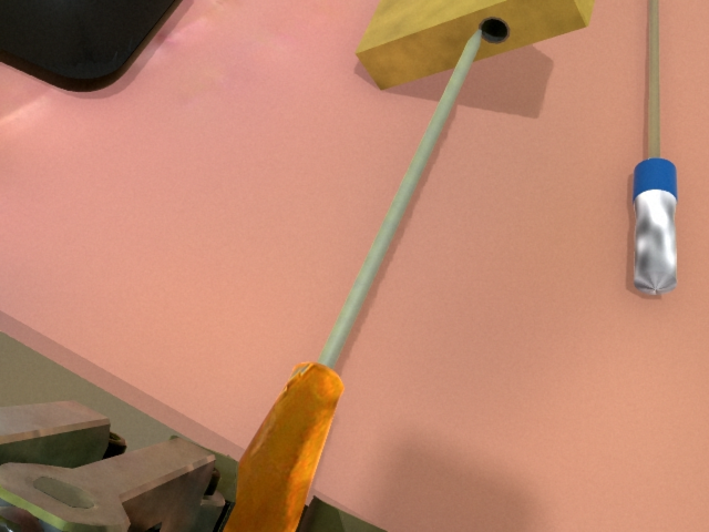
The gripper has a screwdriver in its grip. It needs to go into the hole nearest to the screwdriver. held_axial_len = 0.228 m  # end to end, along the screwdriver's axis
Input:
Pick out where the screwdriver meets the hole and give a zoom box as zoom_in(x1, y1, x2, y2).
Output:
zoom_in(410, 0, 530, 120)
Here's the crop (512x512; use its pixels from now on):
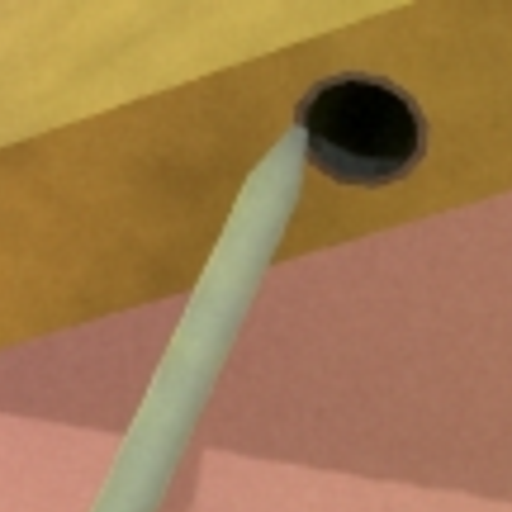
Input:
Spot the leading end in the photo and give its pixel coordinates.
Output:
x=298, y=134
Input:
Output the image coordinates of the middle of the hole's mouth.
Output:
x=360, y=130
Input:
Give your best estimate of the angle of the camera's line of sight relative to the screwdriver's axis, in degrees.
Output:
37°
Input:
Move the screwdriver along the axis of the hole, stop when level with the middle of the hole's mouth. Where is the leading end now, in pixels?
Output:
x=308, y=105
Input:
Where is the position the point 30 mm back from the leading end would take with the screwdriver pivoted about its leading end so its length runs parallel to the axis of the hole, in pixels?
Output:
x=204, y=389
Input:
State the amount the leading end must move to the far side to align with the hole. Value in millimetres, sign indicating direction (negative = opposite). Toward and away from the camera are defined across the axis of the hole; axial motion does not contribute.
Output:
0.6
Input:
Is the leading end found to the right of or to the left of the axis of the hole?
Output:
left
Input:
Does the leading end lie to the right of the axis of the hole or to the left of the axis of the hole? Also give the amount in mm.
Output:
left, 4.5 mm
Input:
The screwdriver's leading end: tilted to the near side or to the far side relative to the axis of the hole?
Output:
far side
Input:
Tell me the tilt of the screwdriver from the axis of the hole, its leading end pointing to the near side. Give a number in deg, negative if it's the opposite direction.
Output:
-2
